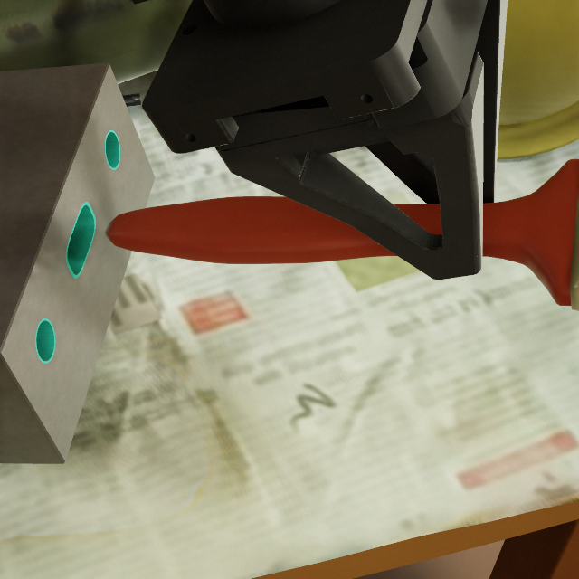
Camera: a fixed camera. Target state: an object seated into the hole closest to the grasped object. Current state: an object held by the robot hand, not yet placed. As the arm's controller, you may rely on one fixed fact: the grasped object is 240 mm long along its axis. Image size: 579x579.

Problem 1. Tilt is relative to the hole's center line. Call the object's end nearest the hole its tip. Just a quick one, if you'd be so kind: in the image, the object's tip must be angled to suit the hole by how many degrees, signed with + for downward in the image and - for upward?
+2.2°

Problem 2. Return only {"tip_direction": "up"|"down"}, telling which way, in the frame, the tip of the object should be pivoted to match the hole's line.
{"tip_direction": "down"}

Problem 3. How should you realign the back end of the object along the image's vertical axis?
Tilt it up

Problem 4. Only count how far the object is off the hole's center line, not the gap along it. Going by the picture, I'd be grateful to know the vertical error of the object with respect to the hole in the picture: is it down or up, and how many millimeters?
Up, 2.5 mm

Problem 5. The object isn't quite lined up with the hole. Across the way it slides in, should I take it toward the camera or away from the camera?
toward

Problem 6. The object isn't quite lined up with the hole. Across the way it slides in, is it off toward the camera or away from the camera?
away
